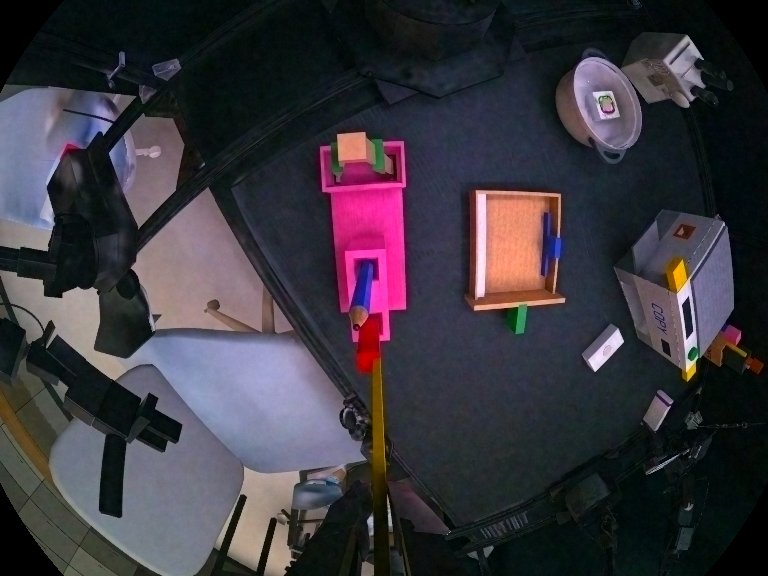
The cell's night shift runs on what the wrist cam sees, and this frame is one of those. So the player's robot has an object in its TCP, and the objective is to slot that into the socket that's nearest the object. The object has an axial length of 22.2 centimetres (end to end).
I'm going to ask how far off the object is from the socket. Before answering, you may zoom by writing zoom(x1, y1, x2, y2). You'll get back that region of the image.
zoom(340, 270, 440, 370)
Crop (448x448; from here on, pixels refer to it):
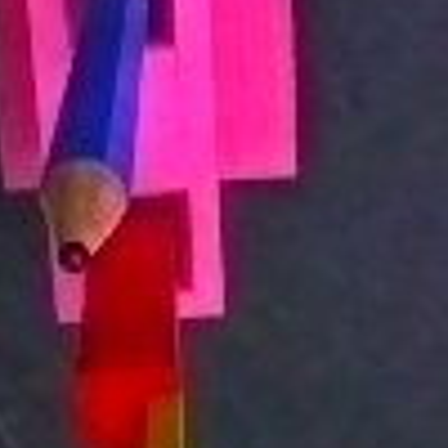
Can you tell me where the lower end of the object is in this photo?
(134, 253)
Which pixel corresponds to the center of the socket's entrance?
(134, 244)
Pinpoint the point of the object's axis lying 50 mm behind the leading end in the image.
(131, 382)
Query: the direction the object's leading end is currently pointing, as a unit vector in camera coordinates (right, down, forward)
[-0.03, -0.28, 0.96]
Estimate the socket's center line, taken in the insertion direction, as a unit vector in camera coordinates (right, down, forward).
[-0.01, -0.30, 0.95]
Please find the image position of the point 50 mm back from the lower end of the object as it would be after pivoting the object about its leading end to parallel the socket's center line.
(125, 389)
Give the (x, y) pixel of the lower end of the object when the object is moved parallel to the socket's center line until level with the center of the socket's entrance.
(136, 229)
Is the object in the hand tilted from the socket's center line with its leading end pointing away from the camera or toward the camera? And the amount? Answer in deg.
Away, 1.4 deg
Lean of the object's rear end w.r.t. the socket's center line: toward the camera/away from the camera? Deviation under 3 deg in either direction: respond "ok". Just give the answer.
ok
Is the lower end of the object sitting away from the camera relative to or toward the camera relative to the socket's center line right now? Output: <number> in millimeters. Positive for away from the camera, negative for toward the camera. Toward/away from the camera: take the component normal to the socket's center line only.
-3.3
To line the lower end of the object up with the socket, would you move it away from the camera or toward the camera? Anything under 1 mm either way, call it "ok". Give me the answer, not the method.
Away
